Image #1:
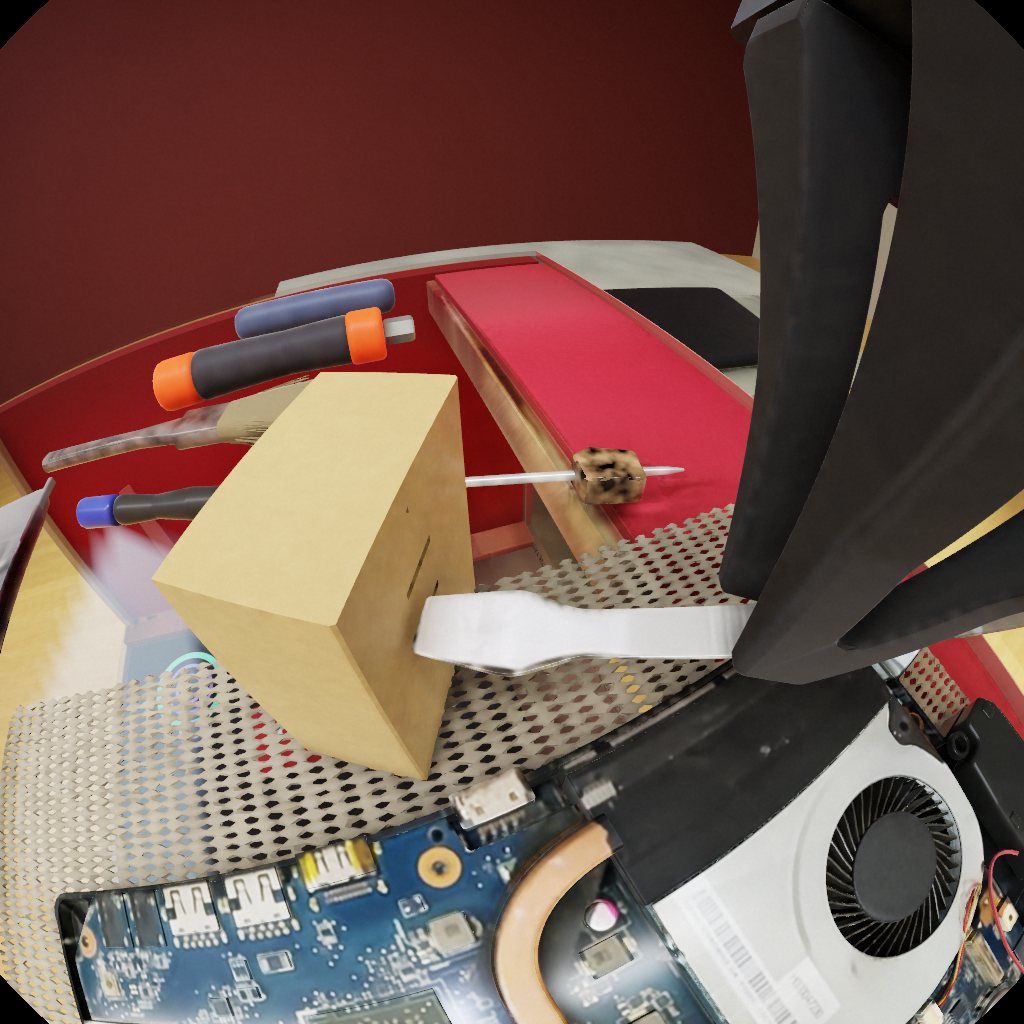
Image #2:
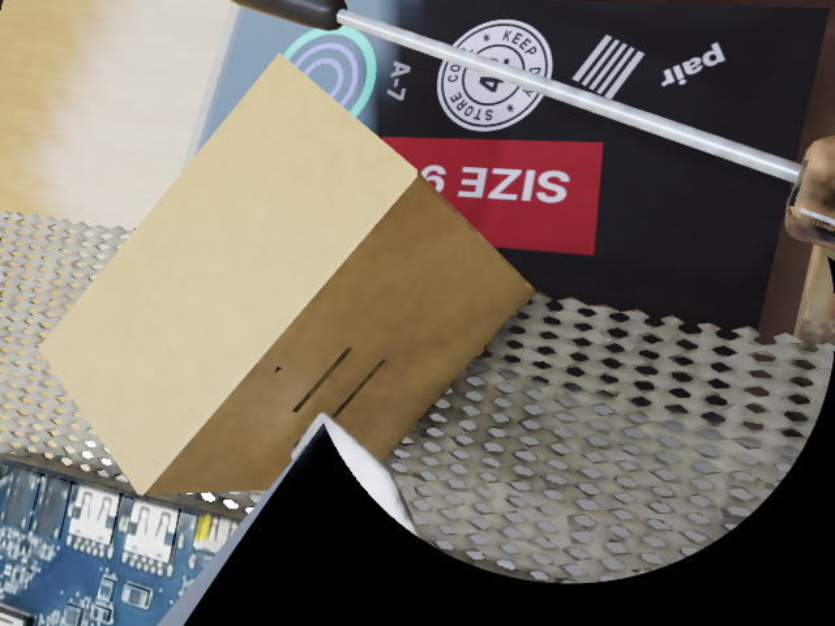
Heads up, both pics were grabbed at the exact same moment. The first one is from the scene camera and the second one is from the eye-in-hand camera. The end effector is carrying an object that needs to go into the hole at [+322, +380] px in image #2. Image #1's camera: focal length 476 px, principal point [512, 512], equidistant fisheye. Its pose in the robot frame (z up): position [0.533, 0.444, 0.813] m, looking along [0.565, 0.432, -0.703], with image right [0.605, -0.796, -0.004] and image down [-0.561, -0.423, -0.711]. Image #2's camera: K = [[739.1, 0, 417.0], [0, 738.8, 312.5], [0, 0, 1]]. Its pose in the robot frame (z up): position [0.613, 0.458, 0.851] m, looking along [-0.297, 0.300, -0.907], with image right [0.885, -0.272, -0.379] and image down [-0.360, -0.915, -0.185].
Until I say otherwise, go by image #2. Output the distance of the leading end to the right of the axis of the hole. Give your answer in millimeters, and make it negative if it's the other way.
-7.2
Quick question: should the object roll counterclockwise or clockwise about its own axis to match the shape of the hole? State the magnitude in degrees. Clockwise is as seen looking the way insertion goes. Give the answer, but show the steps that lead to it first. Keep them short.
Across its leading end, its midline runs from [289, 453] to [318, 406]
Matched to the hole, that would run from [284, 453] to [323, 406]
So it's rolled about 14° counterclockwise
Answer: Clockwise, 14 deg
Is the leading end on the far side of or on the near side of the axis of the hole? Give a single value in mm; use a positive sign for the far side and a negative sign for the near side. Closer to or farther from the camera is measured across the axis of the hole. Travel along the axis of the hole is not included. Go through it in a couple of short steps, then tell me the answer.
Image #2: leading end at [303, 430], hole at [322, 380]
Image #1: leading end at [415, 625], hole at [419, 566]
Let g be the gap along the axis, d the offset away from image #2's camera, and s the offset to the right in image #2
s ≈ -7.2 mm
In image #2 it looks 4.0 mm out along the axis: 0.9 g + 0.43 d + 0.01 s = 4.0
In image #1 it looks 9.6 mm across the axis (down is positive): 0.83 d - 0.56 s = 9.6
Solving: g = 1.3 mm, d = 6.7 mm
Answer: 6.7
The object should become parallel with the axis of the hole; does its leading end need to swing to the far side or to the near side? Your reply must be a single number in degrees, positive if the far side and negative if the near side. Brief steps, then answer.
If it were straight, the object would be seen about 67° from end-on
It's seen about 59° from end-on
Its rear end leans 67 - 59 = 8° to the near side, so its leading end points to the far side
Answer: -8
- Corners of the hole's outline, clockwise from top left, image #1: [429, 534], [430, 540], [408, 600], [406, 594]
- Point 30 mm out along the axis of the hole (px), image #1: [600, 588]
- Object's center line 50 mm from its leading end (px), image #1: [733, 629]
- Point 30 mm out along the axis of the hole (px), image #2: [455, 527]
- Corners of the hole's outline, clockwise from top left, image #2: [348, 346], [353, 348], [297, 412], [291, 411]
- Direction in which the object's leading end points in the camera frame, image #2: [-0.63, -0.58, 0.52]
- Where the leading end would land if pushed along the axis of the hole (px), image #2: [298, 424]
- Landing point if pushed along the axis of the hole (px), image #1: [407, 623]
